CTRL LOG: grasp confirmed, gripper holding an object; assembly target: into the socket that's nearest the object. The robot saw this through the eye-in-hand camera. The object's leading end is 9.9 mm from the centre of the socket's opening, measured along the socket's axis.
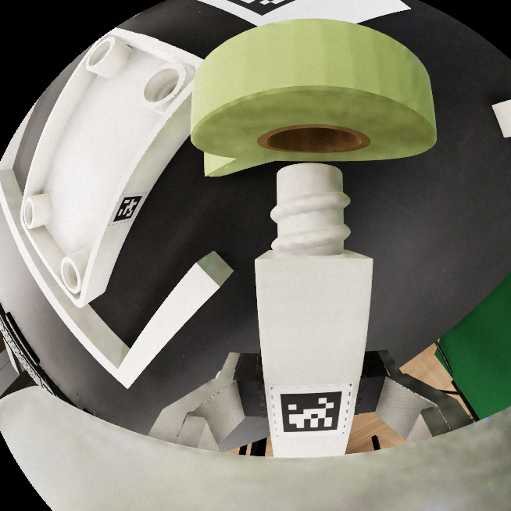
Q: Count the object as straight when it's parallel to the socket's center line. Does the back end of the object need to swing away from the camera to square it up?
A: Yes

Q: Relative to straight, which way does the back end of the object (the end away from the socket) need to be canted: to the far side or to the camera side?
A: Far side

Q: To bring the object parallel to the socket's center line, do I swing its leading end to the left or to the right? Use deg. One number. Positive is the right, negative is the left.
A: 1

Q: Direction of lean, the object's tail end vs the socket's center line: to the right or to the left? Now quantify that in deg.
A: 1 deg right

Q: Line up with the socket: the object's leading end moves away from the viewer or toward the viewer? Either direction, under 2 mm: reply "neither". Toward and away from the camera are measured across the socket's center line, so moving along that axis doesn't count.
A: neither

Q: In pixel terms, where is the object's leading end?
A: (309, 171)

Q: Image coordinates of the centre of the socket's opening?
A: (313, 141)

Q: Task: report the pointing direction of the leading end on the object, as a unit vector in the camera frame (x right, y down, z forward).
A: [-0.02, -0.96, -0.28]

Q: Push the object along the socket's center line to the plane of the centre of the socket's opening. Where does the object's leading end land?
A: (308, 142)
